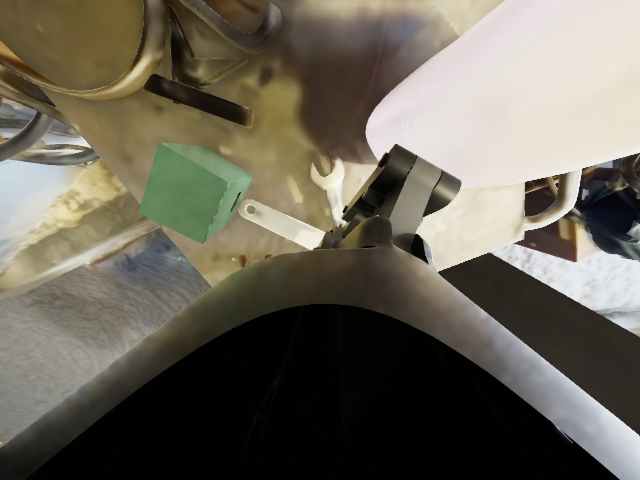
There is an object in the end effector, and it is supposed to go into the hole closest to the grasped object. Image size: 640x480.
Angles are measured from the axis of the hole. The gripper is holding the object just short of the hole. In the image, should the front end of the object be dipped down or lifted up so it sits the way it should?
up
